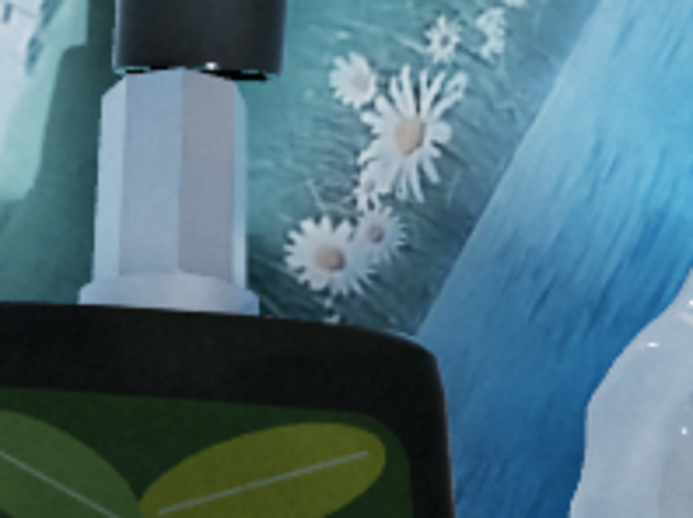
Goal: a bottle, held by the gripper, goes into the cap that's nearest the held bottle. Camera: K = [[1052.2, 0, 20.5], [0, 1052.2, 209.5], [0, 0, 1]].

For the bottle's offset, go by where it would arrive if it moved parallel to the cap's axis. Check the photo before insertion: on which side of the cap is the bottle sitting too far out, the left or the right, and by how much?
The left, 3 mm
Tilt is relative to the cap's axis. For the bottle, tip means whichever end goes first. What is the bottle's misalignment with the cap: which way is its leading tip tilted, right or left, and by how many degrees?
Left, 2 degrees
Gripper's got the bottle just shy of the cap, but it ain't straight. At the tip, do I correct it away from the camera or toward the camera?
Toward
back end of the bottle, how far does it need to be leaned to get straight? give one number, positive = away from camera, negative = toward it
+22°
